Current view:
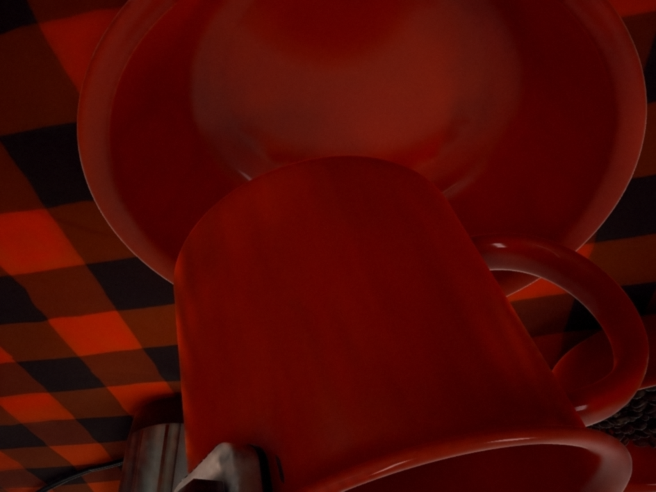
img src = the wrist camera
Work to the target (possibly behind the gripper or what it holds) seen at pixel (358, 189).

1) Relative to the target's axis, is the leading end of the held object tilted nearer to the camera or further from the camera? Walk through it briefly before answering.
If it were straight, the held object would be seen about 52° from end-on
It's seen about 50° from end-on
Its rear end leans 52 - 50 = 2° nearer to the camera, so its leading end points further from the camera
Answer: Further
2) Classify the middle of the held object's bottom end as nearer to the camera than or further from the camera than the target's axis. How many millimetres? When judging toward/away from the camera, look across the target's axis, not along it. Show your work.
Leading end at [316, 262], target at [358, 189]
Gap along the axis ≈ 25.2 mm
Pushed straight in, it lands at [317, 197]
Its miss has a component of 6.3 px further from the camera
Scale that way ≈ 2.31 px/mm
Offset = 6.3 / 2.31 = 2.7 mm
Answer: Further, 2.7 mm
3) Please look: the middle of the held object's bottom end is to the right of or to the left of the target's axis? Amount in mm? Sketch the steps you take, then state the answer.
Leading end at [316, 262], target at [358, 189]
Gap along the axis ≈ 25.2 mm
Pushed straight in, it lands at [317, 197]
Its miss has a component of 41.3 px to the left
Scale that way ≈ 3.3 px/mm
Offset = 41.3 / 3.3 = 12.5 mm
Answer: Left, 12.5 mm
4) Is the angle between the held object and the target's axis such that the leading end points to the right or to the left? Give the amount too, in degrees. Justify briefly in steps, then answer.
Leading end at [316, 262]
50 mm back along its center line: [368, 421]
If it were straight, that would be at [316, 433]
The difference has a component of 52.4 px to the right
At about 4.37 px/mm, that's 52.4 / 4.37 = 12.0 mm
Its rear end leans asin(12.0 / 50) = 14° that way, so its leading end points to the left
Answer: Left, 14°
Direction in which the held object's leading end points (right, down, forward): [-0.25, -0.71, 0.66]
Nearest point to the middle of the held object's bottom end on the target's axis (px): [361, 254]
